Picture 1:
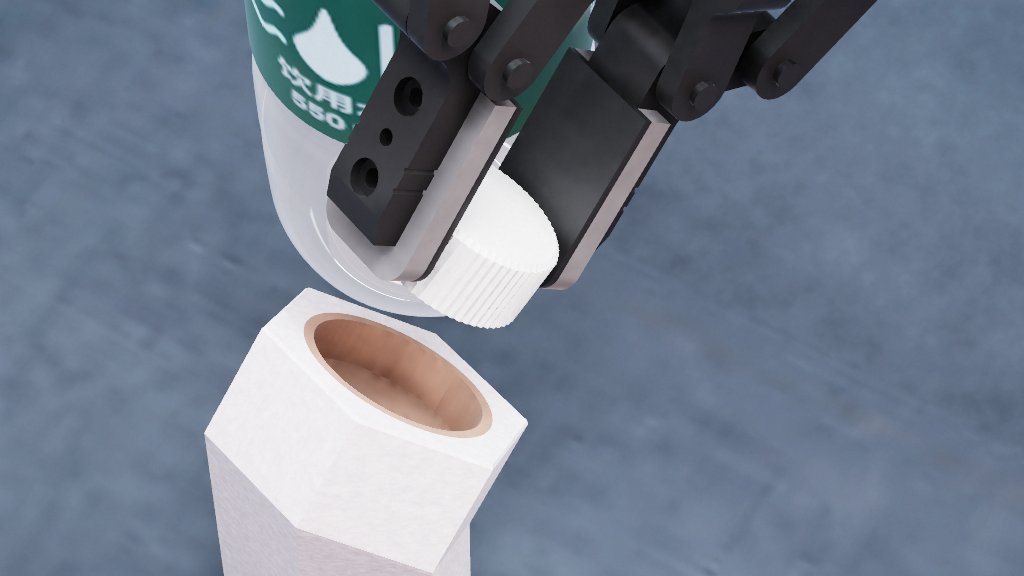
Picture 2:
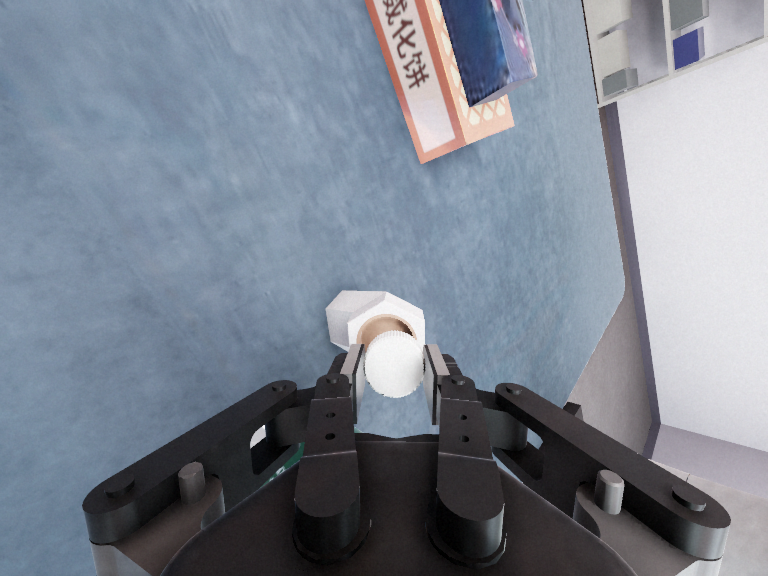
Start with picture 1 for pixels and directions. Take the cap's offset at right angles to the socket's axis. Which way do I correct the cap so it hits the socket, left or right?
right
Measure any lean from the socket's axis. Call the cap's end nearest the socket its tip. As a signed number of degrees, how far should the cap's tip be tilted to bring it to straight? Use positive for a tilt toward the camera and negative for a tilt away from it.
+7°
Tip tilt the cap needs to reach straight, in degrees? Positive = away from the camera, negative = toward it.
-7°
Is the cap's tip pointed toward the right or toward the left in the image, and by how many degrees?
Toward the left, 7°
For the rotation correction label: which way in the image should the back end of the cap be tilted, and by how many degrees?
Left, 7°
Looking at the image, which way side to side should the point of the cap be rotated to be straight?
Right
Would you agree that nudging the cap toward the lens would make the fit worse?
Yes
